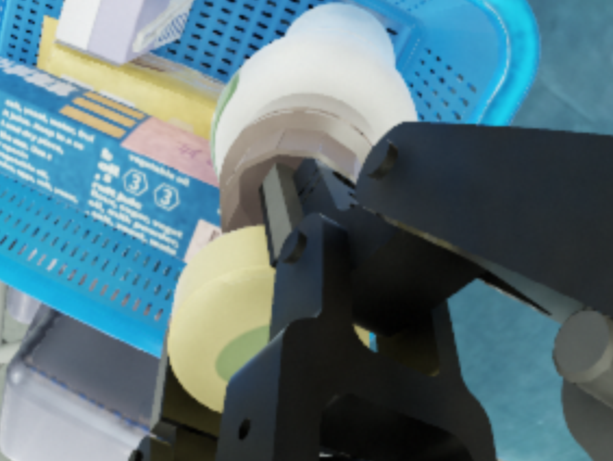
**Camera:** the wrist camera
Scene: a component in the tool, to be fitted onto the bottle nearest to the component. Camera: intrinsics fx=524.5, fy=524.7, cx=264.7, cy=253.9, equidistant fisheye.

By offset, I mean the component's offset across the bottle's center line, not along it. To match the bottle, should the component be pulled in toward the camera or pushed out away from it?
Pulled in
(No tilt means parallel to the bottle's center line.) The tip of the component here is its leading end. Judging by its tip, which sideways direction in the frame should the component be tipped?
Right
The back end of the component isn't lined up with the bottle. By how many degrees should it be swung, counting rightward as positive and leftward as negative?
-13°
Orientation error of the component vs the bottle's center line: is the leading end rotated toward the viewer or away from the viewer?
Away
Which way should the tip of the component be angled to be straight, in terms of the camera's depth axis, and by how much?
Toward the camera, 4°
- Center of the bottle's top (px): (293, 220)
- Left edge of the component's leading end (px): (175, 288)
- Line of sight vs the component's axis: 36°
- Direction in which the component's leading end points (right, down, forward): [-0.06, -0.50, 0.86]
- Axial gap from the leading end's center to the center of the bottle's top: 10.7 mm
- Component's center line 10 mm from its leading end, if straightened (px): (256, 331)
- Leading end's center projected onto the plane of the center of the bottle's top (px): (272, 276)
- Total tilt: 13°
